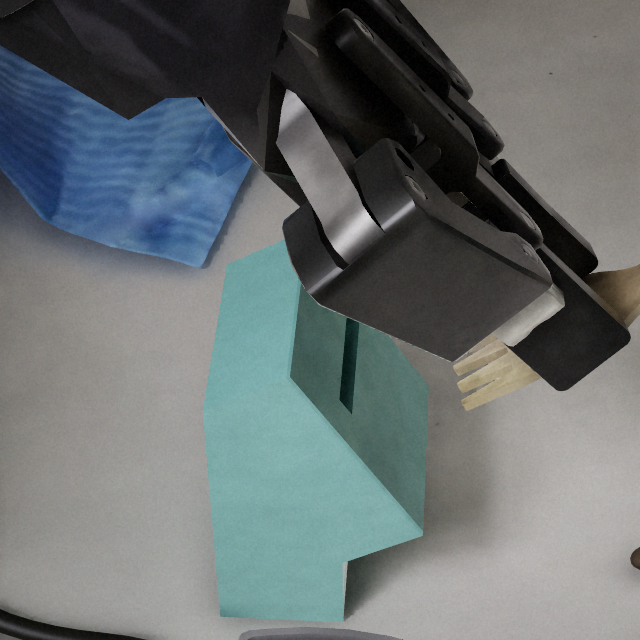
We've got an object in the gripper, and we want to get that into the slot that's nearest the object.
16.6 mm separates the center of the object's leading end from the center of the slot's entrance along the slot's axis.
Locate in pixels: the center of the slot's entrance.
(349, 358)
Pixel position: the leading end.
(457, 379)
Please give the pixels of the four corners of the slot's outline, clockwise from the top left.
(347, 305), (359, 320), (352, 414), (339, 399)
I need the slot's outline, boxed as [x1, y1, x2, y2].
[339, 305, 359, 414]
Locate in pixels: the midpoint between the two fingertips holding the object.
(577, 319)
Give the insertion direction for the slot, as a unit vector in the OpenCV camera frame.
[-0.85, 0.34, 0.41]
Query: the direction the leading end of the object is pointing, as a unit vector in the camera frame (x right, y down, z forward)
[-0.86, 0.46, 0.22]
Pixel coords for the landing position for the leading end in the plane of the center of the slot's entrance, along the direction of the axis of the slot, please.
(397, 402)
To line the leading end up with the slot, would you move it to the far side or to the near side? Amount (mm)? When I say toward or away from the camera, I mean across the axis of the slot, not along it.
17.7 mm to the near side
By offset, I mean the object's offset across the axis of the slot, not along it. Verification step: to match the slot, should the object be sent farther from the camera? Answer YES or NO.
NO
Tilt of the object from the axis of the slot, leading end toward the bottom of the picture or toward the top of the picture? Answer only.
Down
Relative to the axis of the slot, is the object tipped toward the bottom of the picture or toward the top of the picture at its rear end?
Up
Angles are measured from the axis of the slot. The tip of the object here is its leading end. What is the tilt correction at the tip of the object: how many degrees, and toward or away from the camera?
11° away from the camera
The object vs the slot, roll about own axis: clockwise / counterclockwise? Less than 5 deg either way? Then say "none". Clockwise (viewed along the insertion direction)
Clockwise
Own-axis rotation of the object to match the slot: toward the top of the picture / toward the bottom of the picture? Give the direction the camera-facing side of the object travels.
Down
